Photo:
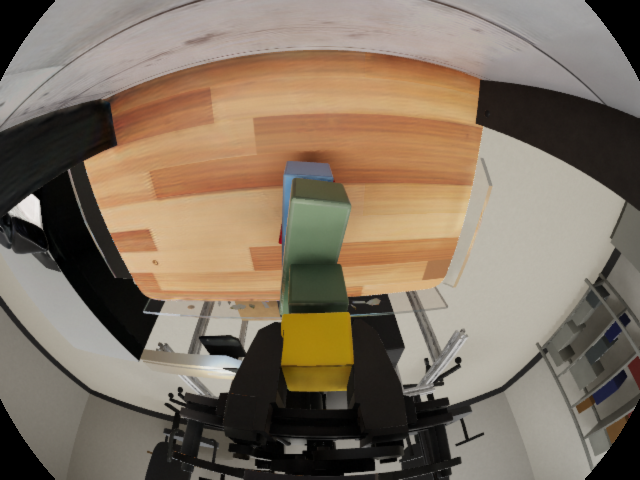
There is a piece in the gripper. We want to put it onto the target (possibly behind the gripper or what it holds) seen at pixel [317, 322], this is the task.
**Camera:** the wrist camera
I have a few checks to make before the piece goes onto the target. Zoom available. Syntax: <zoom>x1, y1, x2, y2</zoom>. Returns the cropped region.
<zoom>250, 280, 370, 400</zoom>
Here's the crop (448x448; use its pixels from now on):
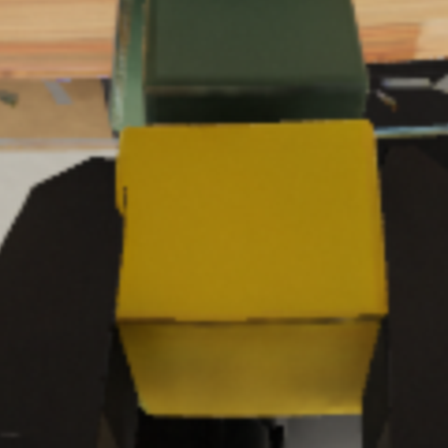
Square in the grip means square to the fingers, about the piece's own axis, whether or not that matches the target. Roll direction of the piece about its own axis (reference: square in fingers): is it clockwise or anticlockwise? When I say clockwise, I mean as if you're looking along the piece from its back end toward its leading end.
Anticlockwise
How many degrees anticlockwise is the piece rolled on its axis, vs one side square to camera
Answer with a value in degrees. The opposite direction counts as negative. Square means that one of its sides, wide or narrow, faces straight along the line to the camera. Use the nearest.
5
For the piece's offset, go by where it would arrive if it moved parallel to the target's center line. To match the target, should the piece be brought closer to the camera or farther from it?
Farther
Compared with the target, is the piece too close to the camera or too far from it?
Too close
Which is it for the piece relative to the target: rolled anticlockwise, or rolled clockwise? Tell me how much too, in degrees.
6 deg anticlockwise
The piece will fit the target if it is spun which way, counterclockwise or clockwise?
clockwise
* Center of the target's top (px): (253, 158)
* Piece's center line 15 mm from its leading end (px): (252, 291)
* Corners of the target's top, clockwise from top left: (140, 86), (372, 83), (345, 214), (151, 218)
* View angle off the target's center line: 54 deg
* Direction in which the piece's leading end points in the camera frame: [0.01, -0.57, 0.82]
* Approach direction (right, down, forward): [-0.06, -0.57, 0.82]
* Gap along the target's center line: 6 mm
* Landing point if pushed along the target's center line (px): (252, 149)
